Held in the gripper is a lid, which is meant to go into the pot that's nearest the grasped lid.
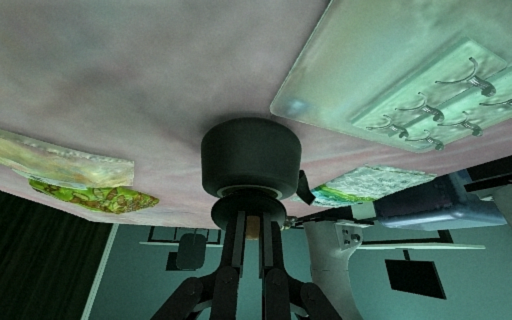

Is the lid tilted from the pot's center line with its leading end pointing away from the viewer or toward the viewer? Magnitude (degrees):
23° away
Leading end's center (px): (249, 204)
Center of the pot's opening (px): (249, 195)
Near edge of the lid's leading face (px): (250, 187)
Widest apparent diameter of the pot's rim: 57 px
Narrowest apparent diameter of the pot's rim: 15 px
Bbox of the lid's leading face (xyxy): [224, 187, 274, 217]
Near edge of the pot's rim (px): (250, 186)
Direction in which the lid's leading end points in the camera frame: [0.00, -0.66, 0.75]
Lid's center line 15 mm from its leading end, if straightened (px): (248, 222)
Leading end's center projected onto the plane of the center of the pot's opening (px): (249, 193)
